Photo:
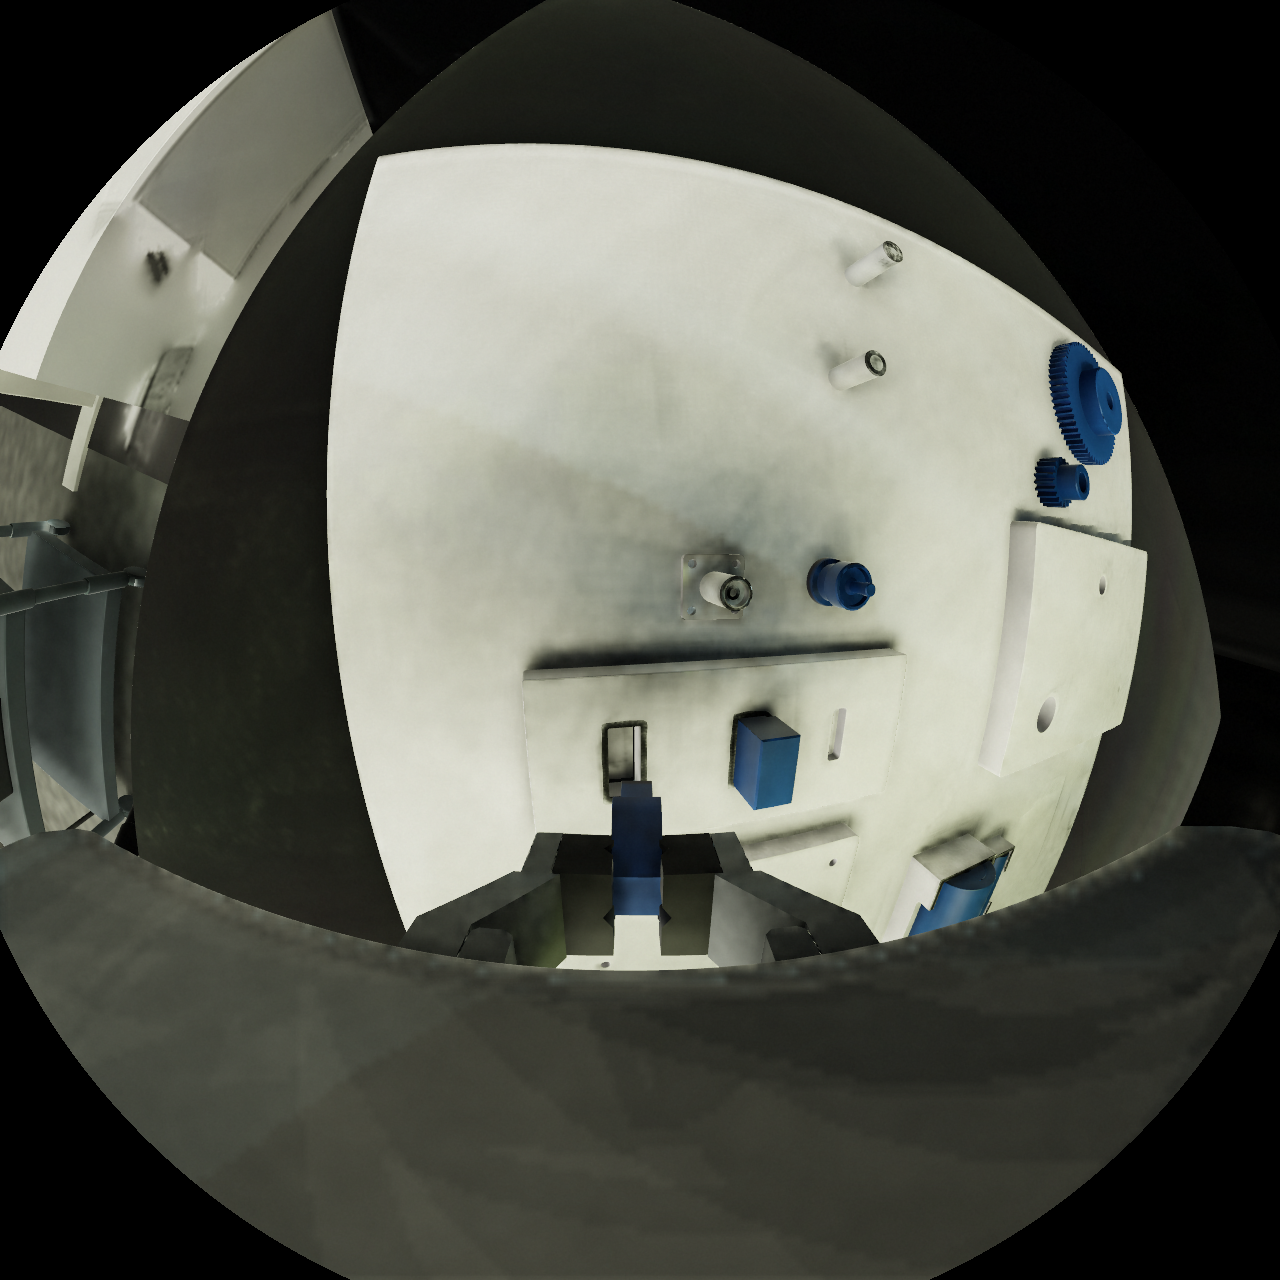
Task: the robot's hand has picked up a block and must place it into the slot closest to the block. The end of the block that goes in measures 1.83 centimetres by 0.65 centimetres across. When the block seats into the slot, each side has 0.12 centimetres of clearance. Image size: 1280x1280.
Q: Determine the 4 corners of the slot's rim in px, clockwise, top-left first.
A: [607, 728], [641, 725], [641, 795], [609, 798]

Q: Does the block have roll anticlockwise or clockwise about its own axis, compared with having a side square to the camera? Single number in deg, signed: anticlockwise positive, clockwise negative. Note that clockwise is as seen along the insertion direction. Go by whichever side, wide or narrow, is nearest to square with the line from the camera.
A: -0.7

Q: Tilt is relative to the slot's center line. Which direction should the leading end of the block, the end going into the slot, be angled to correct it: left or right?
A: left

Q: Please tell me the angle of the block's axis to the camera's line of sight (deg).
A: 34.1°

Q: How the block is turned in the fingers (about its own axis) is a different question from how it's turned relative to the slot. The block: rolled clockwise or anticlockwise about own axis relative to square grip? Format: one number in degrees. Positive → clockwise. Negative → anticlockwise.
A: 0.4

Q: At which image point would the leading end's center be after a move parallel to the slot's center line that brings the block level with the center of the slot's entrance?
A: [618, 769]

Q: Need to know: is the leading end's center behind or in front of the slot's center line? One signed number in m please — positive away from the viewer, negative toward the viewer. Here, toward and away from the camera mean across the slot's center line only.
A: 0.0011

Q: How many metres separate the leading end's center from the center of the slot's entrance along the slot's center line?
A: 0.0230 m

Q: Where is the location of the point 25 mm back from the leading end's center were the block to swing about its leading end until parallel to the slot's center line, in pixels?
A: [664, 887]

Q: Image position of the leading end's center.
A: [636, 815]

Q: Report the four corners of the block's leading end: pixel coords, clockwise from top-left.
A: [621, 780], [651, 780], [650, 848], [621, 847]

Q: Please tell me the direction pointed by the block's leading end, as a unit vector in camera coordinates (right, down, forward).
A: [-0.01, -0.23, 0.97]

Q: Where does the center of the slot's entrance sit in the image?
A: [624, 763]
